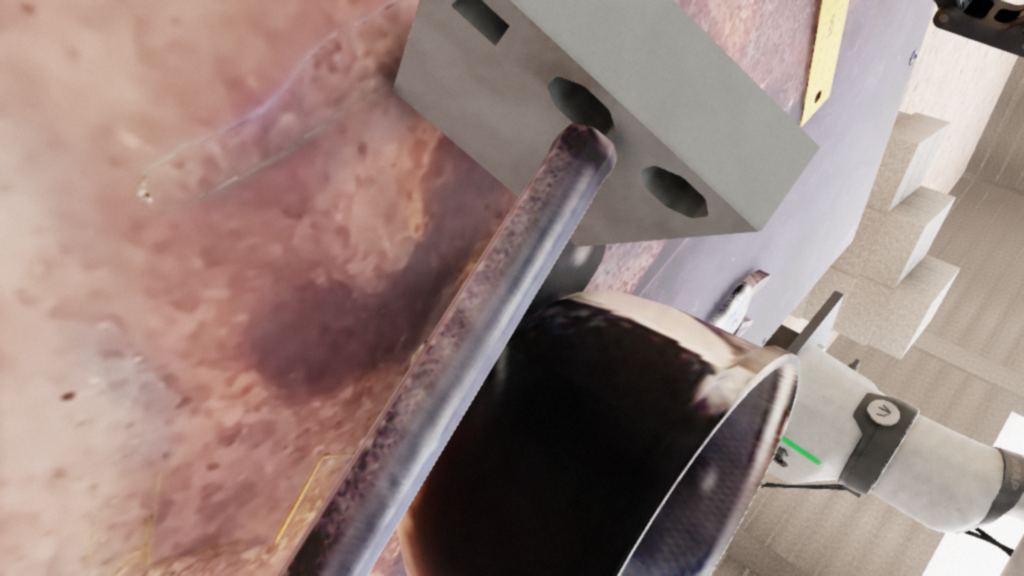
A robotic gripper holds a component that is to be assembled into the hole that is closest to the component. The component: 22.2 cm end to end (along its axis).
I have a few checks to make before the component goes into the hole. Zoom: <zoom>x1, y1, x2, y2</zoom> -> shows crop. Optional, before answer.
<zoom>440, 20, 820, 400</zoom>
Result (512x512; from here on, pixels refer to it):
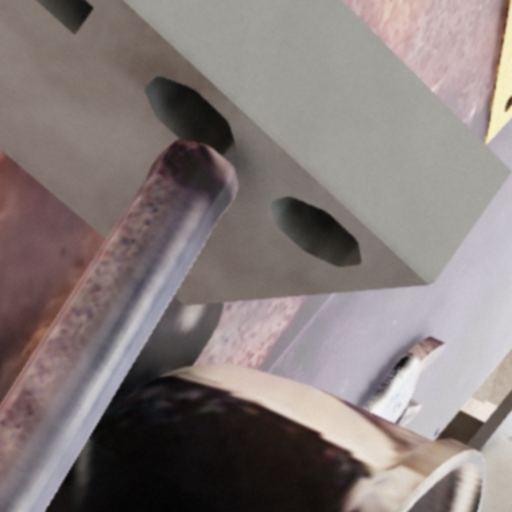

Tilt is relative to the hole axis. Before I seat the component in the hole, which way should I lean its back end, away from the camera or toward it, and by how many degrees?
Away from the camera, by 9 degrees.

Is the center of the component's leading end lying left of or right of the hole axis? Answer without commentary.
Right

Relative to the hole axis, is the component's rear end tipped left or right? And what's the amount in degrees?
Right, 5°

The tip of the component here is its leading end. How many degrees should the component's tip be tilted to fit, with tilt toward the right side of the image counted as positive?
5°

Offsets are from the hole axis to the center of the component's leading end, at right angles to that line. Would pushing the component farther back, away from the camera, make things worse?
Yes

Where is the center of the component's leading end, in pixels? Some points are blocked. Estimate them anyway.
(204, 162)

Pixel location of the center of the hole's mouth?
(190, 119)

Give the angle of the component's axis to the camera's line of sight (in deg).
60°

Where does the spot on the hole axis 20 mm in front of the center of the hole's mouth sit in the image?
(107, 226)

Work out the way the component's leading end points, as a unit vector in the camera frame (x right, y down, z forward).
[0.50, -0.82, 0.27]

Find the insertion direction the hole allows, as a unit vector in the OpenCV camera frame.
[0.60, -0.79, 0.13]

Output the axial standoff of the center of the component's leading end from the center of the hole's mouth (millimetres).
3.2 mm

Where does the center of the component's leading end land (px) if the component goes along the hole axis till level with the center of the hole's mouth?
(217, 145)

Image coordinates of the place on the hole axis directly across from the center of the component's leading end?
(176, 136)

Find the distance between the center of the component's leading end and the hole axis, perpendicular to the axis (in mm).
5.6 mm
